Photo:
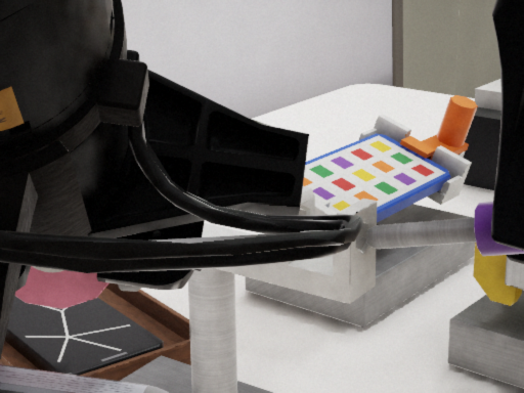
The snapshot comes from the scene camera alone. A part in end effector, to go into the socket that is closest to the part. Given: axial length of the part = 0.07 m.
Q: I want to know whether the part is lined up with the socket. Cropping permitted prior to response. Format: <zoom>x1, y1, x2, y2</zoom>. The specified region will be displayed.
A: <zoom>300, 180, 450, 330</zoom>
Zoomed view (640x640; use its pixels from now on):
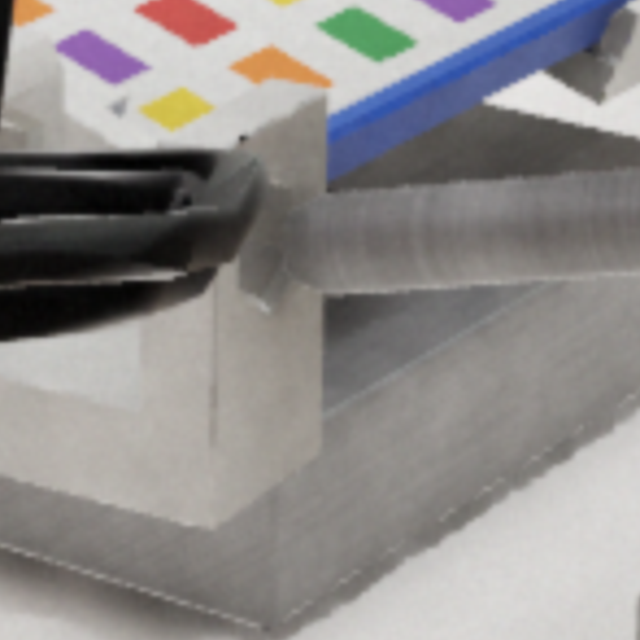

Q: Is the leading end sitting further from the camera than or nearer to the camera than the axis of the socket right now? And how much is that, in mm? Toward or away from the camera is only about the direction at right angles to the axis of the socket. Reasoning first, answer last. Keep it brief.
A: Leading end at (291, 247), socket at (272, 239)
Gap along the axis ≈ 1.9 mm
Pushed straight in, it lands at (271, 242)
Its miss has a component of 0.8 px nearer to the camera
Scale that way ≈ 5.73 px/mm
Offset = 0.8 / 5.73 = 0.1 mm
Final answer: 0.1 mm nearer

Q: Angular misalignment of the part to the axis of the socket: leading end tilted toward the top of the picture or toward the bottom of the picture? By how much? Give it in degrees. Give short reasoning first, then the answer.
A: Leading end at (291, 247)
20 mm back along its center line: (536, 228)
If it were straight, that would be at (519, 298)
The difference has a component of 71.6 px toward the top of the picture
At about 13.03 px/mm, that's 71.6 / 13.03 = 5.5 mm
Its rear end leans asin(5.5 / 20) = 16° that way, so its leading end points toward the bottom of the picture
Final answer: 16° down

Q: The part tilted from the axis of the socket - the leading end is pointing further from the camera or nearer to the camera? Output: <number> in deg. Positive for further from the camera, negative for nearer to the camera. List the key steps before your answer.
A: If it were straight, the part would be seen about 63° from end-on
It's seen about 71° from end-on
Its rear end leans 71 - 63 = 8° further from the camera, so its leading end points nearer to the camera
Final answer: -8
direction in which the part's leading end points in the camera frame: [-0.91, 0.09, 0.41]
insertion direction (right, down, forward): [-0.82, -0.17, 0.54]
